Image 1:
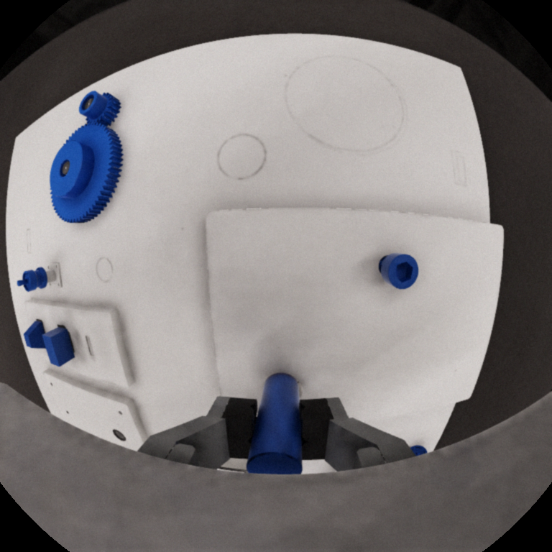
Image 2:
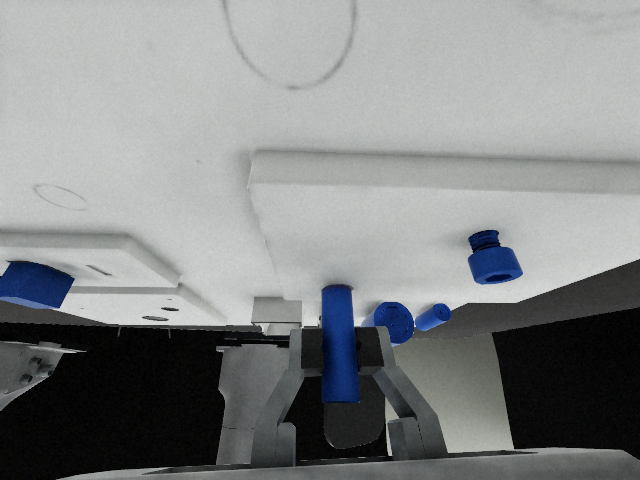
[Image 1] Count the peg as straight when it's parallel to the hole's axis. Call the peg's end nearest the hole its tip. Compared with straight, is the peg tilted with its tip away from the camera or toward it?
It's tilted with its tip away from the camera.
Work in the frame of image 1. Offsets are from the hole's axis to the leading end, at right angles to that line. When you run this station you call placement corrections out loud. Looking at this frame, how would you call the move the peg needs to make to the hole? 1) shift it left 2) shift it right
2
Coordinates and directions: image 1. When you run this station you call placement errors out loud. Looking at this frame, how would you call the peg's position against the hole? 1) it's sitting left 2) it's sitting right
1
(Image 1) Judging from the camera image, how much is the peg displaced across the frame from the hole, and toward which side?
1.7 mm toward the left
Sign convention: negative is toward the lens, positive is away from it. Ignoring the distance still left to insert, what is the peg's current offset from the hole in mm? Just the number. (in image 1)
-3.4
